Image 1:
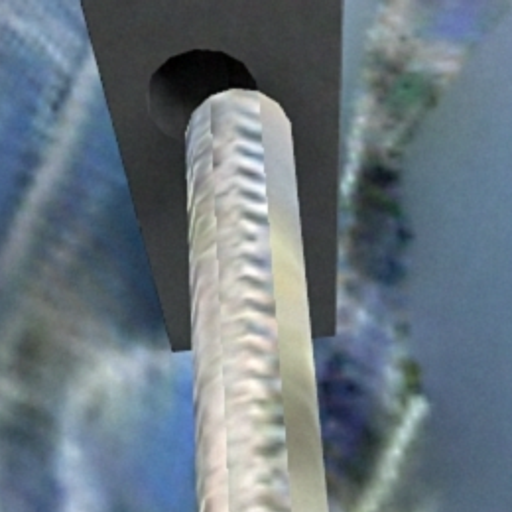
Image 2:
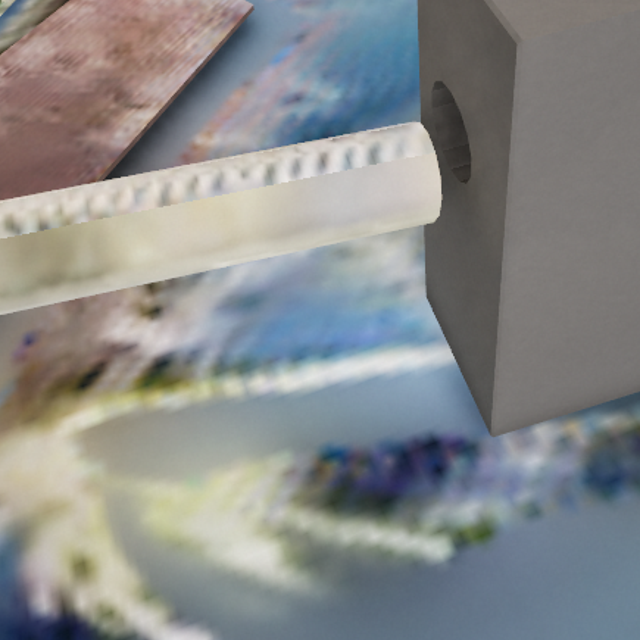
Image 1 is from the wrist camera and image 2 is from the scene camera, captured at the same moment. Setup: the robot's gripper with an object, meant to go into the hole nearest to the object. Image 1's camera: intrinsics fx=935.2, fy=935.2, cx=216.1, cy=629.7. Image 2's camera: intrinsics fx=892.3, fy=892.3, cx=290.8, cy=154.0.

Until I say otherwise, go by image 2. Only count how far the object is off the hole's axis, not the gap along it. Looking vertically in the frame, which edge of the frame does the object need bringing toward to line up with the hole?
The top edge
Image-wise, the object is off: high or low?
Low
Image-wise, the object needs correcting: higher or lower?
Higher
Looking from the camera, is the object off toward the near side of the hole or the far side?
Near side
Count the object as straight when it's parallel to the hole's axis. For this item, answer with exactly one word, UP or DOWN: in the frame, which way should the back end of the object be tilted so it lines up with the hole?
DOWN
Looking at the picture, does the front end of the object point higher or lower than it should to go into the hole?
lower
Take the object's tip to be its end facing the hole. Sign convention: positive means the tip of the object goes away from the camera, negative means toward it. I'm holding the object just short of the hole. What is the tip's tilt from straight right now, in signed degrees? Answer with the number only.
5
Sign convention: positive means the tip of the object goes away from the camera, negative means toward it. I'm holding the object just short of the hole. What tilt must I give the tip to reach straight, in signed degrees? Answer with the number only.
-5
